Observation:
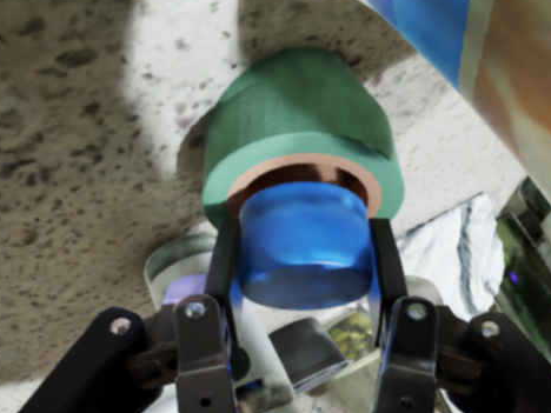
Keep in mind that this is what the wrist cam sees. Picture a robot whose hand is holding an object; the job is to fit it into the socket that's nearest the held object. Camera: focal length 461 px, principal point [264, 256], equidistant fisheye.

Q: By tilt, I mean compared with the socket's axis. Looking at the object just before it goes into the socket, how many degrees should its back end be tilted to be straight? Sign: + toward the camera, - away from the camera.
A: +5.6°
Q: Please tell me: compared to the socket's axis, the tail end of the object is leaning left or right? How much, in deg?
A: Left, 1.1 degrees
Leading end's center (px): [302, 214]
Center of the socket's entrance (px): [304, 205]
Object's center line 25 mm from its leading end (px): [305, 286]
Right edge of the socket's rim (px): [368, 202]
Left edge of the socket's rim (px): [239, 210]
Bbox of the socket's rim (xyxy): [239, 163, 368, 240]
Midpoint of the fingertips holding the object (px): [305, 237]
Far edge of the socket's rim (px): [306, 240]
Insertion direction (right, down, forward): [-0.01, -0.87, 0.49]
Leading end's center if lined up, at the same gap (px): [304, 213]
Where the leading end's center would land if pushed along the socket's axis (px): [302, 206]
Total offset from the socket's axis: 0.7 mm
